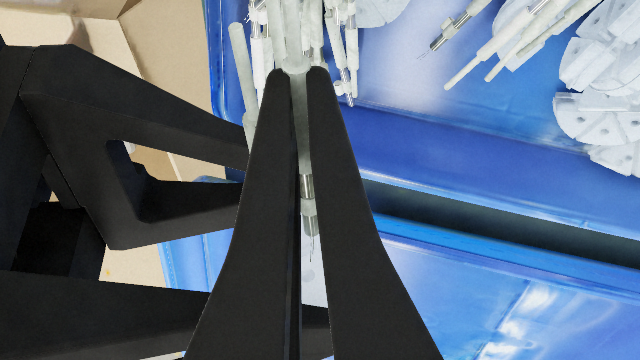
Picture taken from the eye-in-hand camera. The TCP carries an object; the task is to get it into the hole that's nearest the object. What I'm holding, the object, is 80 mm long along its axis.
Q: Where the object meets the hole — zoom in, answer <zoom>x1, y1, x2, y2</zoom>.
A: <zoom>240, 180, 380, 320</zoom>
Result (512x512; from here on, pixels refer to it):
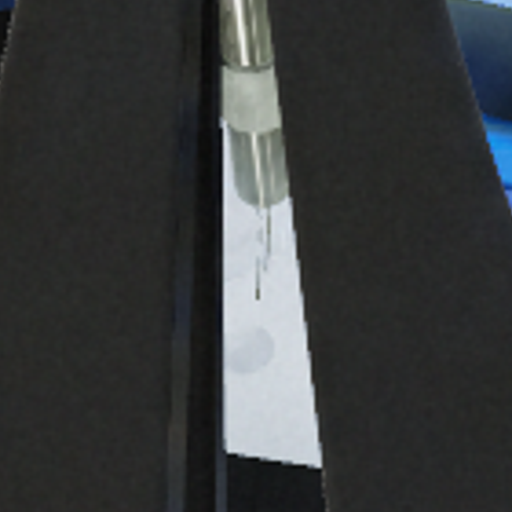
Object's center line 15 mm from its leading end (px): (248,149)
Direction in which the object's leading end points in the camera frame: [0.04, 0.60, 0.80]
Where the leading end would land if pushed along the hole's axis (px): (266,309)
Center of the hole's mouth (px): (245,351)
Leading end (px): (262,284)
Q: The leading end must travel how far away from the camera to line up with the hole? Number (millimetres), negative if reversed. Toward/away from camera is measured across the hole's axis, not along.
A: -2.7
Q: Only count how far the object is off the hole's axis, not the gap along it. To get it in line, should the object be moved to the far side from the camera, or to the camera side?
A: To the camera side, 2.7 mm.
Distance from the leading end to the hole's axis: 3.2 mm
